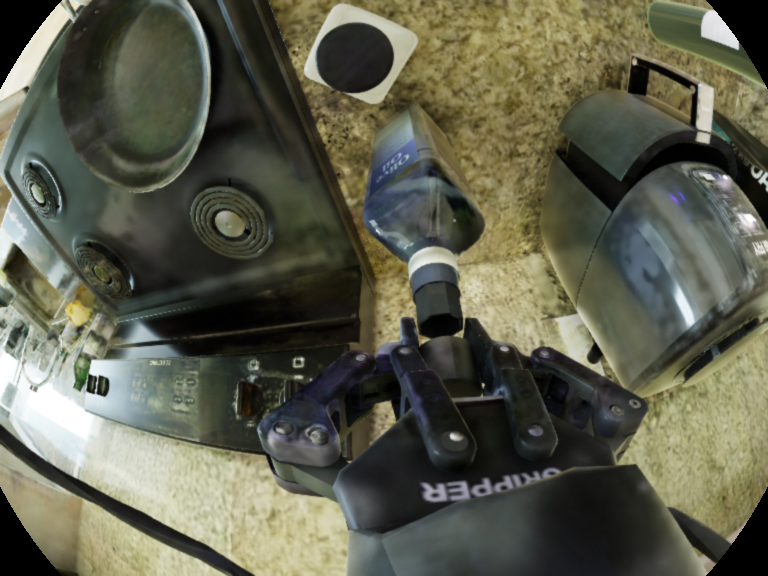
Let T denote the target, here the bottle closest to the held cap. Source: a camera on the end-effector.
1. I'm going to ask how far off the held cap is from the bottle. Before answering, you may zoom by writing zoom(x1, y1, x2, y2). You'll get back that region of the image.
zoom(370, 290, 500, 420)
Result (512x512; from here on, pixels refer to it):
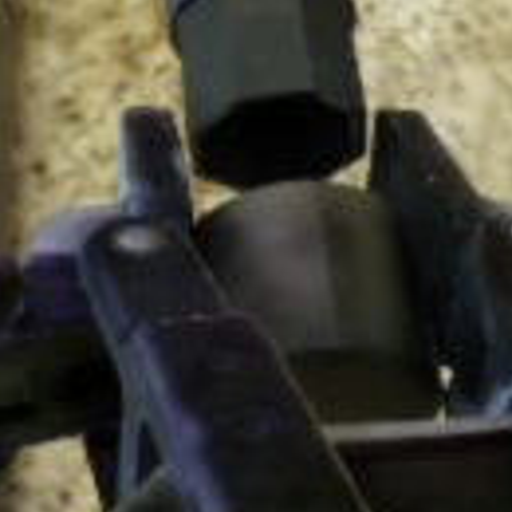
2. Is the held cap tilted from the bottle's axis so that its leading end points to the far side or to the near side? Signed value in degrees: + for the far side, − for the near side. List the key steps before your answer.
If it were straight, the held cap would be seen about 62° from end-on
It's seen about 52° from end-on
Its back end leans 62 - 52 = 10° to the near side, so its leading end points to the far side
Answer: 10
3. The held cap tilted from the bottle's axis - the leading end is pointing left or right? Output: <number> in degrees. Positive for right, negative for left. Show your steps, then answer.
Leading end at (292, 261)
20 mm back along its center line: (309, 386)
If it were straight, that would be at (307, 400)
The difference has a component of 3.3 px right
At about 8.12 px/mm, that's 3.3 / 8.12 = 0.4 mm
Its back end leans asin(0.4 / 20) = 1° that way, so its leading end points left
Answer: -1
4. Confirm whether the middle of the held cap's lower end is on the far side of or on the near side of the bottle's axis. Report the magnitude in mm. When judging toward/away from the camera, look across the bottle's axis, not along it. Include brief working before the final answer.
Leading end at (292, 261), bottle at (278, 146)
Gap along the axis ≈ 17.0 mm
Pushed straight on, it lands at (279, 155)
Its miss has a component of 9.4 px to the far side
Scale that way ≈ 3.9 px/mm
Offset = 9.4 / 3.9 = 2.4 mm
Answer: far side, 2.4 mm
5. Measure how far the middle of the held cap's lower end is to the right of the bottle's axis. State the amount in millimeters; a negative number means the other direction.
0.0
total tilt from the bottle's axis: 11°
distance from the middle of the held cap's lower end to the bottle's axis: 2.4 mm
